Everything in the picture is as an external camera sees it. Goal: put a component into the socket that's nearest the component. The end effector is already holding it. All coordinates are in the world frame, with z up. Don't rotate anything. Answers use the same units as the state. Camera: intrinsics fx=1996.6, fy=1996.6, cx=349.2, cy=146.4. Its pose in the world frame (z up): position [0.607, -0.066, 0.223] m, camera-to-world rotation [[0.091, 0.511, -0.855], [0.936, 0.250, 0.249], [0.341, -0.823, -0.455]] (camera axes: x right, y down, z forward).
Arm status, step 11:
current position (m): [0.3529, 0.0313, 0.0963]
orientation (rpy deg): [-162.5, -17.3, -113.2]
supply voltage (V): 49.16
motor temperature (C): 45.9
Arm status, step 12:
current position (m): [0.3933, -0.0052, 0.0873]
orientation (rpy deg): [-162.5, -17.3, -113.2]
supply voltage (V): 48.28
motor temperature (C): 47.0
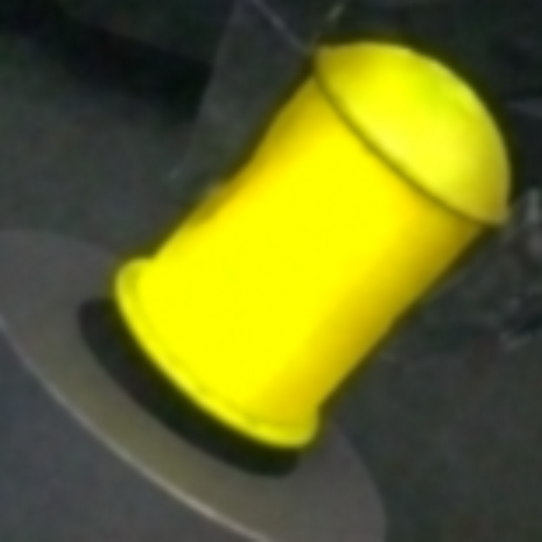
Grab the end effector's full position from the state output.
[0.3933, -0.0052, 0.0873]
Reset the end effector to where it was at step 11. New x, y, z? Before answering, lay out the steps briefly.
Now at [0.3933, -0.0052, 0.0873]
Move by [-0.0404, 0.0365, 0.0090]
x: 0.3933 - 0.0404 = 0.3529
y: -0.0052 + 0.0365 = 0.0313
z: 0.0873 + 0.0090 = 0.0963
So: [0.3529, 0.0313, 0.0963]
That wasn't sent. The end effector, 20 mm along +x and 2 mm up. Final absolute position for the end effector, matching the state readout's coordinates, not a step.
[0.4133, -0.0052, 0.0893]
